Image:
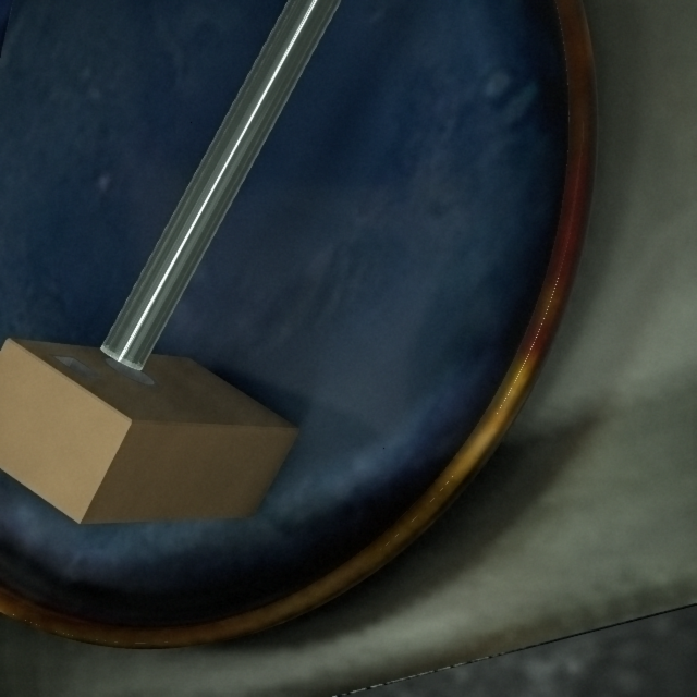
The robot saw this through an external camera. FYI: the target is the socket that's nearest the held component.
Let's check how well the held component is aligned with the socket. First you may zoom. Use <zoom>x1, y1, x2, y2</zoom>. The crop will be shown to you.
<zoom>0, 210, 190, 400</zoom>
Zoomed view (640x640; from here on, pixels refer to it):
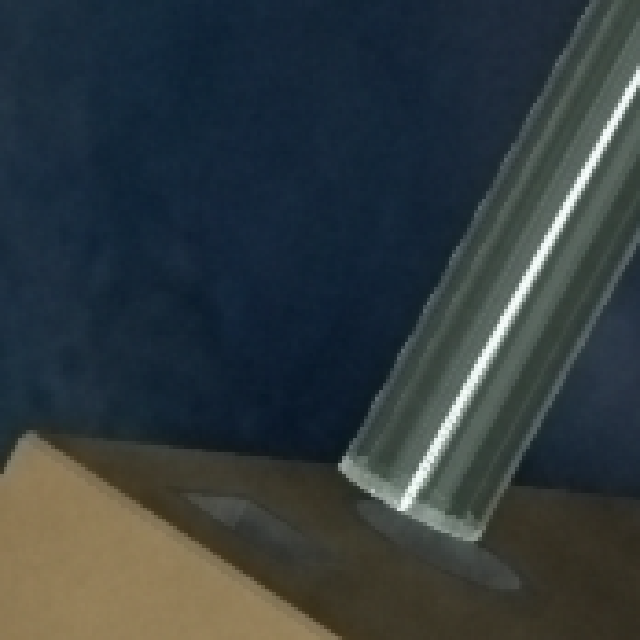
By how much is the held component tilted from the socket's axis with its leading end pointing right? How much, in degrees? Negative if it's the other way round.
-1.2
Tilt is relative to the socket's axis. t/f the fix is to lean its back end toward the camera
true
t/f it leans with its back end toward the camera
false
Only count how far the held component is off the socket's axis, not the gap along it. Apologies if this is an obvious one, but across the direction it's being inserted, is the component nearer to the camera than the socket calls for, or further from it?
nearer
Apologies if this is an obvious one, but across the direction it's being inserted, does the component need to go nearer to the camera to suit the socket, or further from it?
further
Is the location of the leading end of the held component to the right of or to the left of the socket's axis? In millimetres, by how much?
Left, 2.9 mm
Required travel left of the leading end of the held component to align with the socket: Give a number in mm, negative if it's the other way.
-2.9
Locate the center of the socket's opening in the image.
(438, 545)
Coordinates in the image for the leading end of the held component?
(408, 503)
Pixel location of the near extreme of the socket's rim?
(430, 562)
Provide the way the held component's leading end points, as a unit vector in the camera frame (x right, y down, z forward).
[-0.48, 0.87, 0.08]
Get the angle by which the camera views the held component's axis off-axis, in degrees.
82.3°
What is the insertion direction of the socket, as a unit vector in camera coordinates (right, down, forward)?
[-0.46, 0.87, 0.15]
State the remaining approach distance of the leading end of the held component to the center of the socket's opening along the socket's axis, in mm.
2.8 mm
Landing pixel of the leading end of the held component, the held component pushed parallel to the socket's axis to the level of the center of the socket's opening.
(388, 542)
